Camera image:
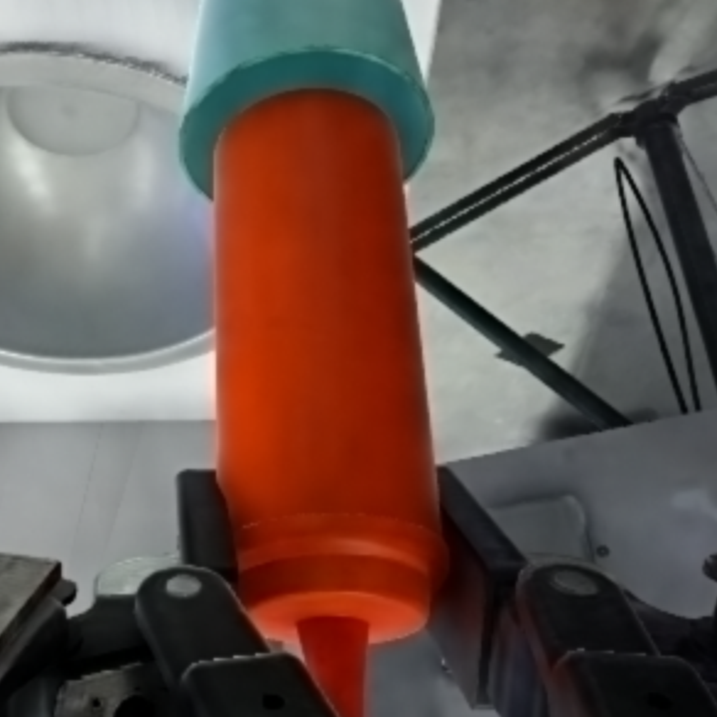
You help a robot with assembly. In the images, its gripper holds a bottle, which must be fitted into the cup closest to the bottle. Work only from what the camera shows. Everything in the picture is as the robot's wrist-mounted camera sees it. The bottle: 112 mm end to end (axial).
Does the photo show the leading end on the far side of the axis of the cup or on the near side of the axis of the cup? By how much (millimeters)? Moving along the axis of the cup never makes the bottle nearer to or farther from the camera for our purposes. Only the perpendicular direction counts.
Far side, 0.1 mm

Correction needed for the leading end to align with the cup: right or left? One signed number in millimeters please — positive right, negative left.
-0.2
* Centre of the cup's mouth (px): [302, 146]
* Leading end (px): [304, 152]
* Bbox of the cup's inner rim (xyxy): [182, 53, 428, 222]
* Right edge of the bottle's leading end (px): [398, 142]
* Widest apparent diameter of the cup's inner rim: 246 px
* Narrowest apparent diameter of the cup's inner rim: 168 px
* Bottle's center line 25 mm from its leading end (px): [310, 255]
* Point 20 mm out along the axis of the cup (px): [306, 227]
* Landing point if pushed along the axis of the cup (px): [304, 146]
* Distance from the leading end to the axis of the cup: 0.2 mm
